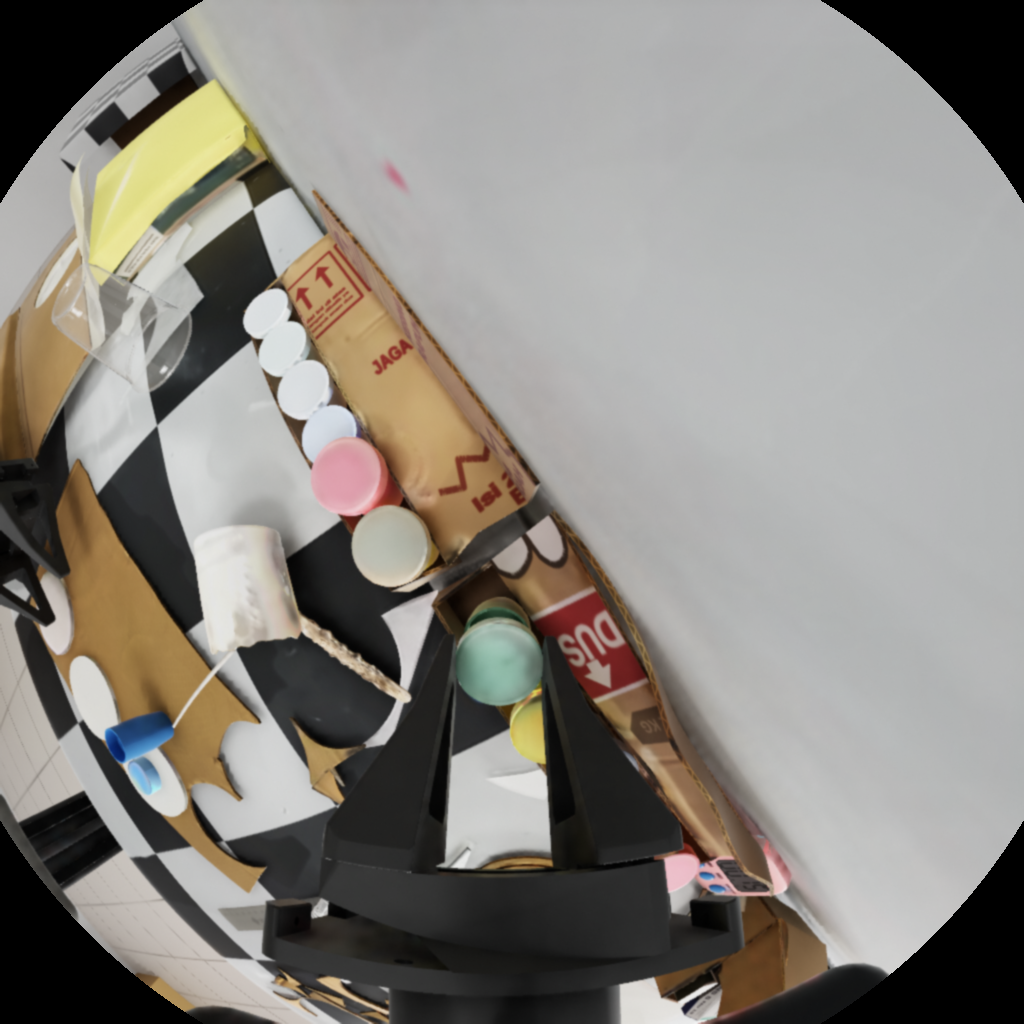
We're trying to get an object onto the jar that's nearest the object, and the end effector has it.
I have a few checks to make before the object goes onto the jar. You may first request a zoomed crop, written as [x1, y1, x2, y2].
[430, 590, 570, 730]
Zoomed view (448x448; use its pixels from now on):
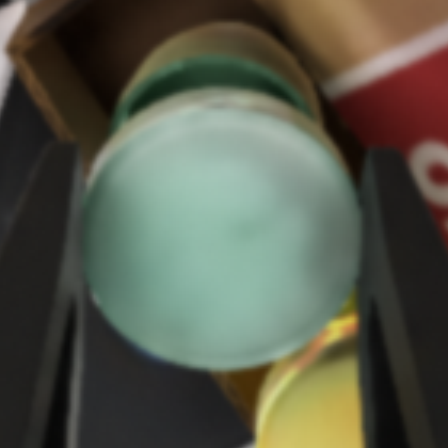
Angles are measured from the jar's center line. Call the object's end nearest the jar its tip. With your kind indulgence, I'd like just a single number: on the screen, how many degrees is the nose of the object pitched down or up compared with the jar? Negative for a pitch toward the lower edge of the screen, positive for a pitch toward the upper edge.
+4°
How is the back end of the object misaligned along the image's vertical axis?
Tilted down
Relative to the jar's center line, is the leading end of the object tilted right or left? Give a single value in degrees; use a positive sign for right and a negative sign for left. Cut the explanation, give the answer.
-3
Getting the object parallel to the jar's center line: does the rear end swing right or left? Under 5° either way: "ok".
ok
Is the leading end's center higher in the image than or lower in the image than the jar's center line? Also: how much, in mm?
Lower, 5.5 mm
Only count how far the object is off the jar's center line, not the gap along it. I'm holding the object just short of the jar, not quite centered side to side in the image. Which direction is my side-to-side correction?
Leftward.
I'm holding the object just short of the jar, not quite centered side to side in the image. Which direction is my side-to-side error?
Rightward.
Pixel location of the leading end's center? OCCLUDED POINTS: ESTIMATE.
[220, 217]
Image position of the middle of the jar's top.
[214, 162]
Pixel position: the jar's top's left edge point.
[104, 160]
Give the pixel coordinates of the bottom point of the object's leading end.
[220, 340]
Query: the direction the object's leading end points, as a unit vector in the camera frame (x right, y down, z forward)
[-0.06, 0.02, 1.00]
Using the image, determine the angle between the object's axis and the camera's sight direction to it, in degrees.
19°
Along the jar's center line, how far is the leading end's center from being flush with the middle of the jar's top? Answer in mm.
Can't tell exactly from nearly end-on: about 2 to 18 mm. A side view would help.
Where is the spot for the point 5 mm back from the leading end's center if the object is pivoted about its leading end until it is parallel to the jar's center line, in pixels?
[218, 229]
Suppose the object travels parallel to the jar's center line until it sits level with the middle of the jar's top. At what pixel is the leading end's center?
[221, 207]
